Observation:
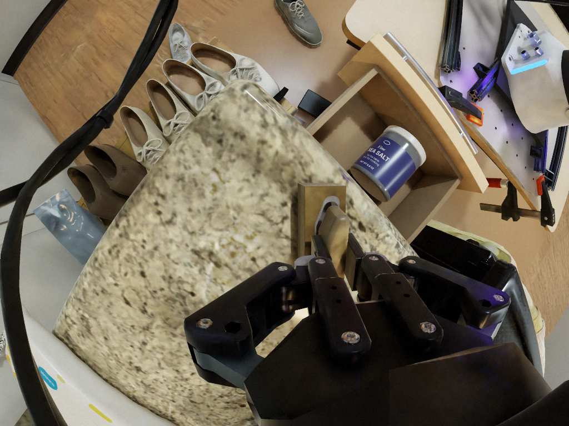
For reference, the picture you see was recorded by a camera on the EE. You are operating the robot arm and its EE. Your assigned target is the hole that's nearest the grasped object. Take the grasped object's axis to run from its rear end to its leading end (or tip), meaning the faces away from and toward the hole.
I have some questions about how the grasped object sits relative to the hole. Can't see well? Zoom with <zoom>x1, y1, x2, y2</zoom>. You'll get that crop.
<zoom>270, 180, 390, 300</zoom>
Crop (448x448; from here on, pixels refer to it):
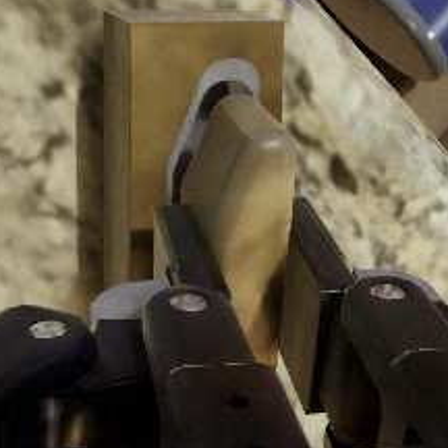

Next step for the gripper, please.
Tilt the grasped object's rear end 4° right and 6° up in the image, pivoting on its leading end. Then push it straight in.
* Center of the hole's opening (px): (209, 229)
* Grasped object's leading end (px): (212, 235)
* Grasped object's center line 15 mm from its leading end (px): (227, 269)
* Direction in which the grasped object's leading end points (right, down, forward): [-0.03, -0.28, 0.96]
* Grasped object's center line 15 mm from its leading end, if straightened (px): (234, 260)
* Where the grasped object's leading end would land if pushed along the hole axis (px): (208, 230)
